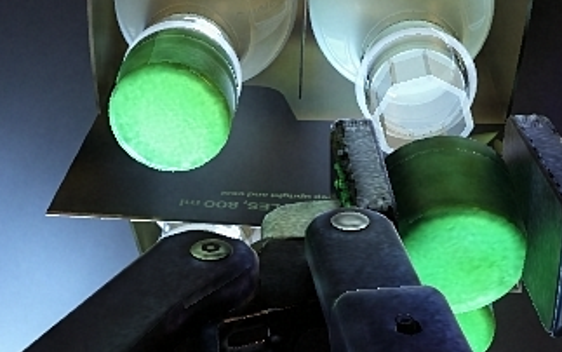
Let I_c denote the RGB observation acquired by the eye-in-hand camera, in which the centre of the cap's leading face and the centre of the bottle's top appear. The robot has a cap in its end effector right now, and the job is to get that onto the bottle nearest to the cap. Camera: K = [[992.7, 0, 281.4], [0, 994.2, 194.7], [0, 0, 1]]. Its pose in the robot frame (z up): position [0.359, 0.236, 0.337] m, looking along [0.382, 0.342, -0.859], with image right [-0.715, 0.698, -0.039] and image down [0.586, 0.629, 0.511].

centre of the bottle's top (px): (422, 121)
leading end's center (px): (437, 194)
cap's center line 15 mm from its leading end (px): (450, 253)
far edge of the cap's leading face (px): (447, 247)
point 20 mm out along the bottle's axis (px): (431, 169)
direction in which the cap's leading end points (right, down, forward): [-0.02, -0.64, 0.77]
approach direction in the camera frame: [0.04, -0.51, 0.86]

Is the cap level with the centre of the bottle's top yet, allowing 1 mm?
no
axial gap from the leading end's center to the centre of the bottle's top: 0.0326 m
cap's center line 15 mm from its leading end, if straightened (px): (446, 241)
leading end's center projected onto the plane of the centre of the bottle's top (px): (422, 111)
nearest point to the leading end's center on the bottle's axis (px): (438, 204)

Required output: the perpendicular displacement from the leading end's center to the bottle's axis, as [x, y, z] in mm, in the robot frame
[1.3, 1.7, 0.0]

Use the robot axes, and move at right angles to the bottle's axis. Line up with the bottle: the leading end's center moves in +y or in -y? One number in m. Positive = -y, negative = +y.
-0.0017

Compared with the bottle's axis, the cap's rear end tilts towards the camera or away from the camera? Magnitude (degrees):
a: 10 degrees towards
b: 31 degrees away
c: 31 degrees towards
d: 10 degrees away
d

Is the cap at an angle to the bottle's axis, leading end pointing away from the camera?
no

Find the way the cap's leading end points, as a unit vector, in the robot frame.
[-0.07, -0.16, -0.99]

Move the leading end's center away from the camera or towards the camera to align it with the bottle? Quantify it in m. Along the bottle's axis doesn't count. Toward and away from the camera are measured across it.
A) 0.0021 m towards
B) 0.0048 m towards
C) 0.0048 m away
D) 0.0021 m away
D

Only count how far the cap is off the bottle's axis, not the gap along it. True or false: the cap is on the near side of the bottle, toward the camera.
True

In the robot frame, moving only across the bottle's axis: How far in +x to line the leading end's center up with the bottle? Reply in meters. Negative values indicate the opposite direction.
0.0013

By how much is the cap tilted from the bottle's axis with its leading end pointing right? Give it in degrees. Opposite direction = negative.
-1
